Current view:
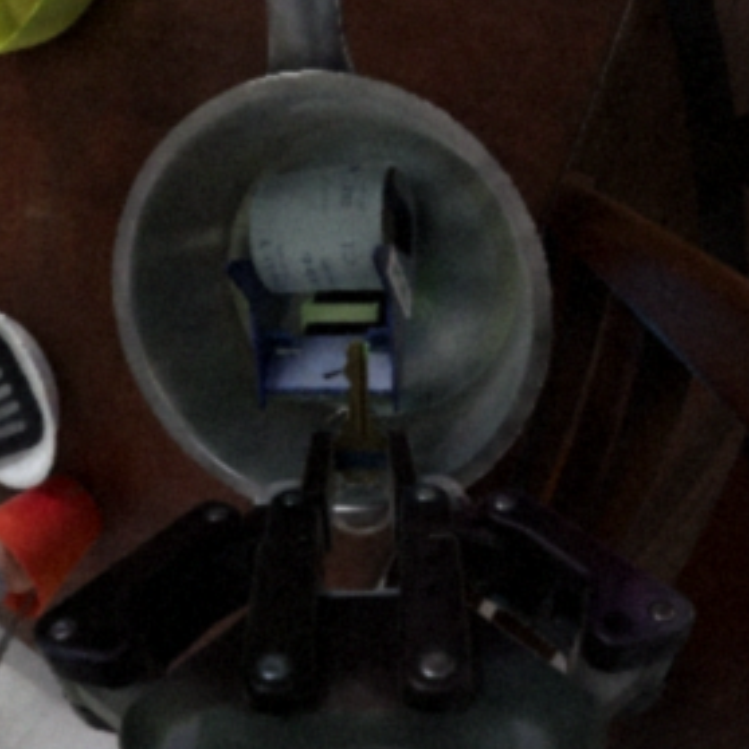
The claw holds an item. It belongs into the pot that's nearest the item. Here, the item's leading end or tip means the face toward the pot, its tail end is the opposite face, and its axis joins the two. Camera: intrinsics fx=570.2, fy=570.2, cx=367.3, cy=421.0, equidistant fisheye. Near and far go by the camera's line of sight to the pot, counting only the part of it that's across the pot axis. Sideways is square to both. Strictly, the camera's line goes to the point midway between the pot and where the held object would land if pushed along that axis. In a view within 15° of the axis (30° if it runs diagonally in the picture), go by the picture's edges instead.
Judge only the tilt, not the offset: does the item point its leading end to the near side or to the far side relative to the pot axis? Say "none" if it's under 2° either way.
far side

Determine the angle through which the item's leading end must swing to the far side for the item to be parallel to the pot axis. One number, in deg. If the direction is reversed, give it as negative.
-12

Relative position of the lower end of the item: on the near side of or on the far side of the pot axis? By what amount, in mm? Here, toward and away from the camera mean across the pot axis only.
25.1 mm to the far side

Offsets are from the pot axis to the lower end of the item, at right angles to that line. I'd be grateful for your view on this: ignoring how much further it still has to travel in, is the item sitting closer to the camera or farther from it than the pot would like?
farther

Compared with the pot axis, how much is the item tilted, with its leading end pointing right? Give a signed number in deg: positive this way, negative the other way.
-13

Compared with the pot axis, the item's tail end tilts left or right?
right

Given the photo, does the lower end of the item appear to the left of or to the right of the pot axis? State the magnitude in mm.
46.5 mm right

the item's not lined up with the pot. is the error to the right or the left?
to the right
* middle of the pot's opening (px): (300, 319)
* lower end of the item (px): (359, 471)
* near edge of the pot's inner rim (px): (451, 132)
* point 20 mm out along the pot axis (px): (274, 338)
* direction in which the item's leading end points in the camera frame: [-0.01, -0.43, 0.90]
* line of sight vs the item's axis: 30°
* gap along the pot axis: 6.5 mm
